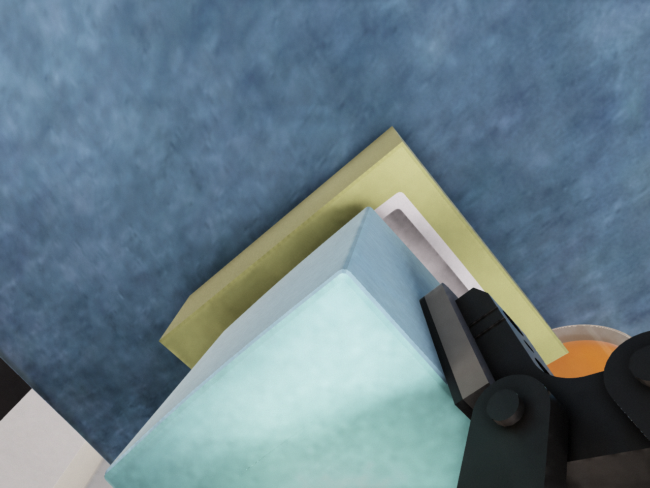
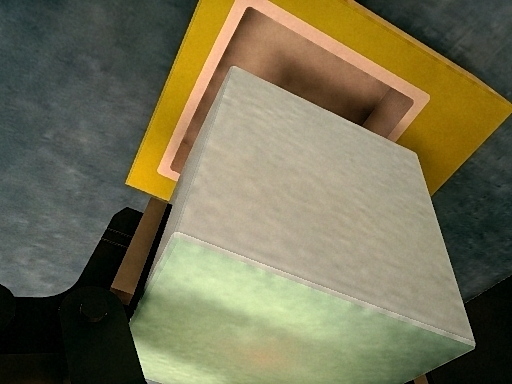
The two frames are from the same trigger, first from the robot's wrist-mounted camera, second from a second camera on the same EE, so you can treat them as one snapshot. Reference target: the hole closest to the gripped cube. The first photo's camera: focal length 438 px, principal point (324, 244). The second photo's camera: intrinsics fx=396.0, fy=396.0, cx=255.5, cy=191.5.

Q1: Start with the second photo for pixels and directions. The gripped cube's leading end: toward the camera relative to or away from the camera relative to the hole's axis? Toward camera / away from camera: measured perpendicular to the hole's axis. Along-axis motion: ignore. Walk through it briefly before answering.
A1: The second photo: leading end at (279, 181), hole at (284, 137)
The first photo: leading end at (360, 345), hole at (381, 333)
Let g be the gap along the axis, d the offset away from the second photo's camera, and s the offset to the right in the second photo
s ≈ -3.4 mm
In the second photo it looks 16.5 mm out along the axis: 0.46 g + 0.89 d + 0.02 s = 16.5
In the first photo it looks 3.6 mm out along the axis: 0.56 g - 0.33 d + 0.76 s = 3.6
Solving: g = 16.9 mm, d = 9.9 mm
Answer: away

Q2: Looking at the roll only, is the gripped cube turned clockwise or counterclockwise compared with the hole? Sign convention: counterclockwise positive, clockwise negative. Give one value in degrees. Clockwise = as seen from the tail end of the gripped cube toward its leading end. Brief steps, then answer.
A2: Across its leading end, its midline runs from (193, 144) to (357, 214)
Matched to the hole, that would run from (194, 141) to (355, 216)
So it's rolled about 2° counterclockwise
Answer: 2

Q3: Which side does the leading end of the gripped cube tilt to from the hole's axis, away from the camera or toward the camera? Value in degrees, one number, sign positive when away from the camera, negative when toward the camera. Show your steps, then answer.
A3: Leading end at (279, 181)
50 mm back along its center line: (269, 292)
If it were straight, that would be at (285, 278)
The difference has a component of 15.1 px away from the camera
At about 2.39 px/mm, that's 15.1 / 2.39 = 6.3 mm
Its tail end leans asin(6.3 / 50) = 7° that way, so its leading end points toward the camera
Answer: -7

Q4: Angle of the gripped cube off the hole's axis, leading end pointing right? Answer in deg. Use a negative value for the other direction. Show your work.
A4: Leading end at (279, 181)
50 mm back along its center line: (269, 292)
If it were straight, that would be at (285, 278)
The difference has a component of 17.7 px left
At about 3.48 px/mm, that's 17.7 / 3.48 = 5.1 mm
Its tail end leans asin(5.1 / 50) = 6° that way, so its leading end points right
Answer: 6

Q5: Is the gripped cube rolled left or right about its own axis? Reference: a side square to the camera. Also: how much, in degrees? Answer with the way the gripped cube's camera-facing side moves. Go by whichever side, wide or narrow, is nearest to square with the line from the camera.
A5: 23 degrees right
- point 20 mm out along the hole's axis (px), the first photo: (385, 366)
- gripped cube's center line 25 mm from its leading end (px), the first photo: (354, 386)
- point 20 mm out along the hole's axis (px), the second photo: (287, 162)
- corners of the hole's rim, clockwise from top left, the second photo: (245, 3), (416, 101), (312, 231), (168, 169)
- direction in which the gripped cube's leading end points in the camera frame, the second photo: [0.10, -0.67, 0.73]
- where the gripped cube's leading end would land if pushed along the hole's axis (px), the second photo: (278, 159)
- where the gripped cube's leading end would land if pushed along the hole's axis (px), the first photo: (359, 319)

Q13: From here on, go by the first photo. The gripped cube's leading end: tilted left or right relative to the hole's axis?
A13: right

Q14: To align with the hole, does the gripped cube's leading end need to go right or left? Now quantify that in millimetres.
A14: 8.1 mm right
